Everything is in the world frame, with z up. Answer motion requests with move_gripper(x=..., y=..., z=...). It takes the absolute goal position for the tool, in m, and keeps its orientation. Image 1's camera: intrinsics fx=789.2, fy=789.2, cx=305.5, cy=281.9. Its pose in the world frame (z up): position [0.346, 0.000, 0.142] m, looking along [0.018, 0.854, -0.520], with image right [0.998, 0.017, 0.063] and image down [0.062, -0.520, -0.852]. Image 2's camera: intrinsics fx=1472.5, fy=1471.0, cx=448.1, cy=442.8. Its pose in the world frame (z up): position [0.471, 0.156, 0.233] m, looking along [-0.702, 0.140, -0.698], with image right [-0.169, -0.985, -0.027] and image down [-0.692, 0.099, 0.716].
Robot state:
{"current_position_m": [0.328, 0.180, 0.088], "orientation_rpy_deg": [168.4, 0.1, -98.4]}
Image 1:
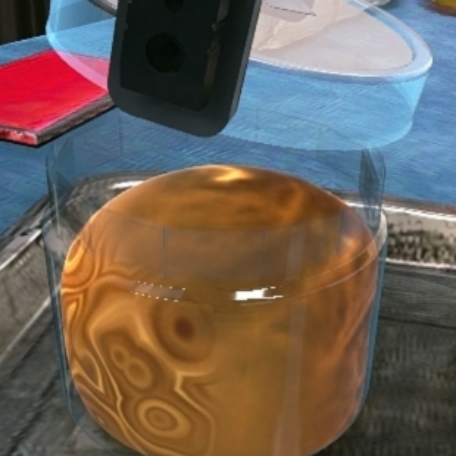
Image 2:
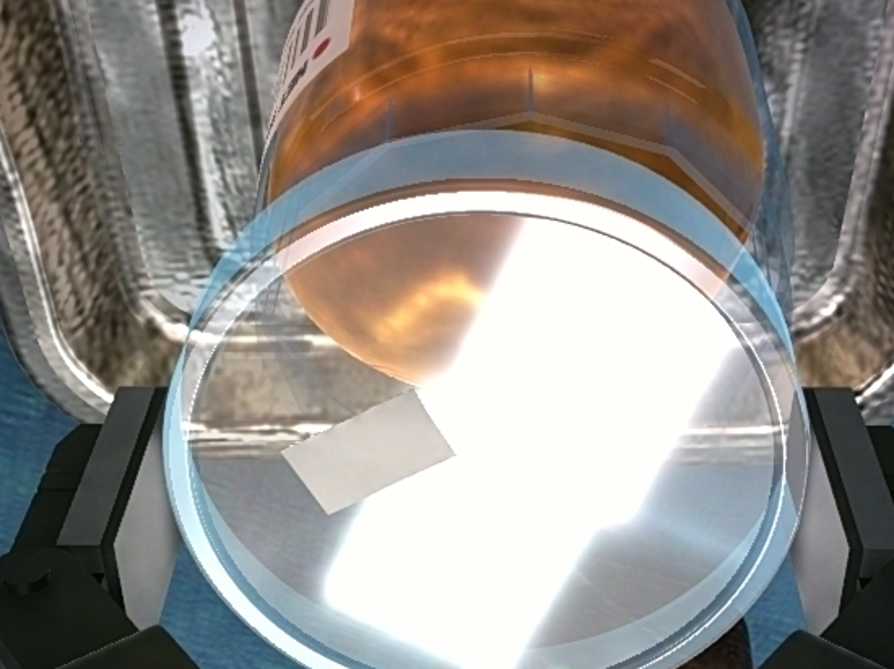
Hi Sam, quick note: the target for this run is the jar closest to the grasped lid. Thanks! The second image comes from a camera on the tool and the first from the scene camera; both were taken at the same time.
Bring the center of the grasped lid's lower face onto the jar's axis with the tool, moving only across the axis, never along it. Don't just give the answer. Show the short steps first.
Now at [0.328, 0.180, 0.088]
Move by [-0.004, -0.004, 0.000]
x: 0.328 - 0.004 = 0.324
y: 0.180 - 0.004 = 0.176
z: 0.088 + 0.000 = 0.088
Final answer: move_gripper(x=0.324, y=0.176, z=0.088)
